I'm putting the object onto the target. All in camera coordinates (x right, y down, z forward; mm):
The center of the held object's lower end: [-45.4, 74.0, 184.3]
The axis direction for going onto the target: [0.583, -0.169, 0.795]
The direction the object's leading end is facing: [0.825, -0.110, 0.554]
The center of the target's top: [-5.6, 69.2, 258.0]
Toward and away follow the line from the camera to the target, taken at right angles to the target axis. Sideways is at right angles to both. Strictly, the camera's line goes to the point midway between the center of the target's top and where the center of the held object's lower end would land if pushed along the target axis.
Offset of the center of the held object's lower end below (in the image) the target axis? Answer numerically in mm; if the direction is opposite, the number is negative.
-1.6
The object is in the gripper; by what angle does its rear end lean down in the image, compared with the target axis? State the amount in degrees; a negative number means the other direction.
-13
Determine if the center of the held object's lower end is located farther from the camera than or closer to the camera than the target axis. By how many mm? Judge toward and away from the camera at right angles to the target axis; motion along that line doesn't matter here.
14.7 mm closer
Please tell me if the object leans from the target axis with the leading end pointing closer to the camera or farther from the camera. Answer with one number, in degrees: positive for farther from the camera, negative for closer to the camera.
-15
